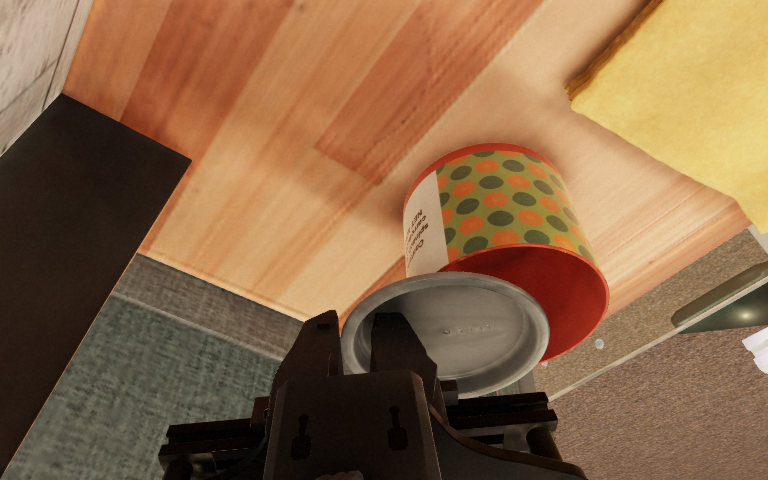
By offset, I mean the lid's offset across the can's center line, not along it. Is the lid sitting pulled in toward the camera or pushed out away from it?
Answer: Pushed out away from the camera, 1.4 mm.
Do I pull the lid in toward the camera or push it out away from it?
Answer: Pull it in toward the camera, 1.4 mm.
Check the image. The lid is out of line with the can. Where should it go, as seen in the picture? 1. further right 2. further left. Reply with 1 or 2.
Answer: 1
